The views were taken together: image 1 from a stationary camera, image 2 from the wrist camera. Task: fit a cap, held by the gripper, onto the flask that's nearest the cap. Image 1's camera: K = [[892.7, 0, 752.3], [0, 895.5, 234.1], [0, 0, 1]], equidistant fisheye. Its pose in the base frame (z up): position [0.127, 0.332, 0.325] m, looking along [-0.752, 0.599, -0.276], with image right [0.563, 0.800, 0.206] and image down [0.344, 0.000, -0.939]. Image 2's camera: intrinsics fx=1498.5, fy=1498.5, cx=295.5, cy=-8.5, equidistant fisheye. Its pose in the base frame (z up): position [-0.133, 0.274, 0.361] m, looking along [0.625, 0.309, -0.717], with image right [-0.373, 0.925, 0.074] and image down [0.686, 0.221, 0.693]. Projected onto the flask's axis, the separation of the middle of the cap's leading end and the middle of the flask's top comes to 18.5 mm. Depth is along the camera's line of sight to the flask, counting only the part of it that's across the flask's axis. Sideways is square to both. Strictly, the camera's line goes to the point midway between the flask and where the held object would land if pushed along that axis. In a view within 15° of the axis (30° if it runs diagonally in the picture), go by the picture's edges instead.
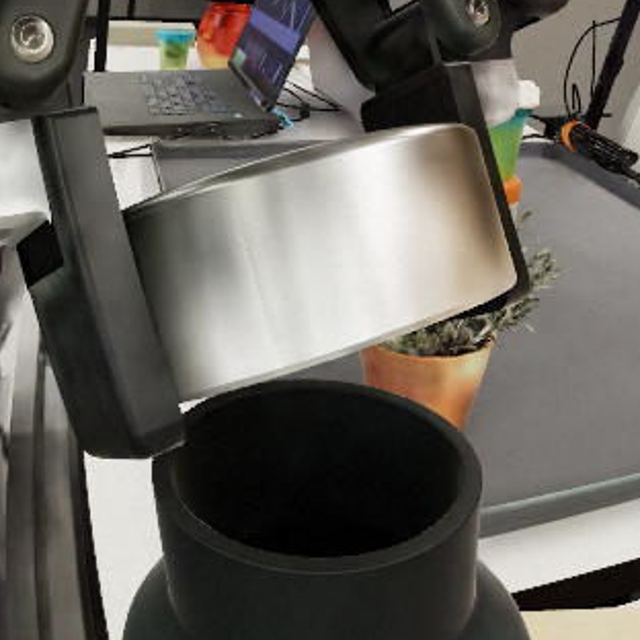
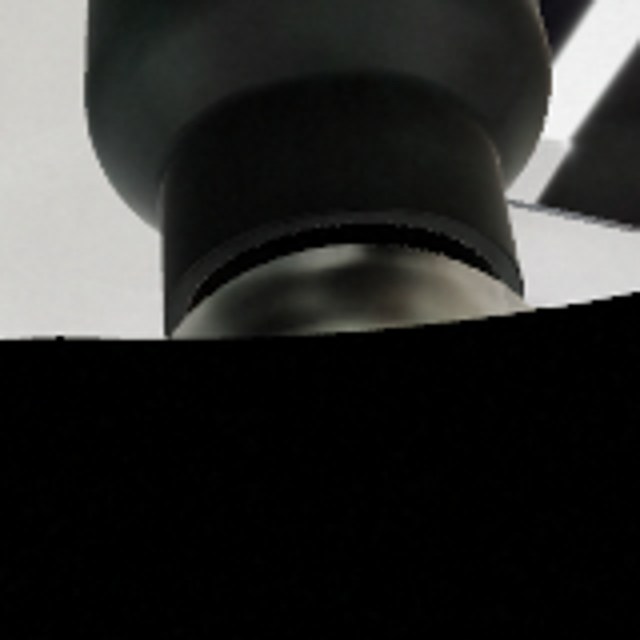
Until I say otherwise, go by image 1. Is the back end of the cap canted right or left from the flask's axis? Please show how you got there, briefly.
Leading end at [320, 343]
20 mm back along its center line: [278, 197]
If it were straight, that would be at [326, 198]
The difference has a component of 49.7 px left
At about 7.48 px/mm, that's 49.7 / 7.48 = 6.6 mm
Its back end leans asin(6.6 / 20) = 19° that way, so its leading end points right
=> left

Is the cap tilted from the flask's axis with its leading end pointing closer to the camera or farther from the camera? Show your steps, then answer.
If it were straight, the cap would be seen about 63° from end-on
It's seen about 86° from end-on
Its back end leans 86 - 63 = 23° farther from the camera, so its leading end points closer to the camera
=> closer

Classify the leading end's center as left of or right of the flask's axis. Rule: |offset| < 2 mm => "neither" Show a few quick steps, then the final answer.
Leading end at [320, 343], flask at [316, 459]
Gap along the axis ≈ 18.5 mm
Pushed straight on, it lands at [320, 459]
Its miss has a component of 3.6 px right
Scale that way ≈ 6.82 px/mm
Offset = 3.6 / 6.82 = 0.5 mm
=> neither

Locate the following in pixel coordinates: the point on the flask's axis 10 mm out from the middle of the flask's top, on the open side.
[315, 398]

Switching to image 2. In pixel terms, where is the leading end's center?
[362, 441]

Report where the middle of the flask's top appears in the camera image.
[345, 321]

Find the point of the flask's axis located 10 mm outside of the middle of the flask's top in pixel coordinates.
[352, 384]

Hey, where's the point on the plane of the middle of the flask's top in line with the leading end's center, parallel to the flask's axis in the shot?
[348, 321]
